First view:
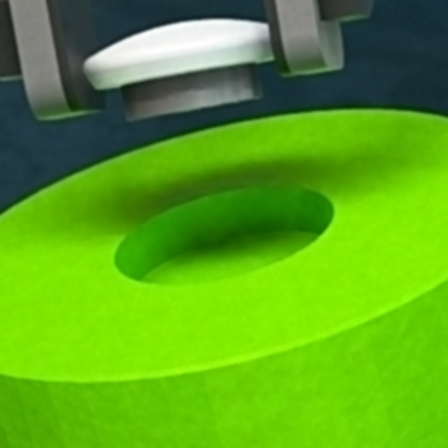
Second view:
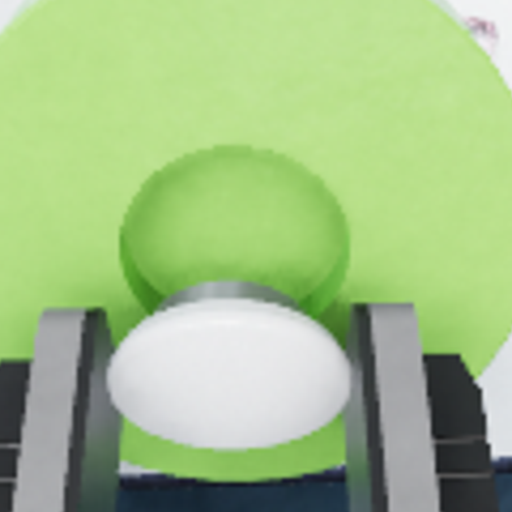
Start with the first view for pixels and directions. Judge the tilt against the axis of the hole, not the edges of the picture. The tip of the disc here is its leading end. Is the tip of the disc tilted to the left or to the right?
The tip is tilted to the left.
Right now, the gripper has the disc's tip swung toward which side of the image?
Left
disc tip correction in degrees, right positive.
4
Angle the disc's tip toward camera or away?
away
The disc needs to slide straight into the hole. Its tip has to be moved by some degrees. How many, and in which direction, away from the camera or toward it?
21 degrees, away from the camera.
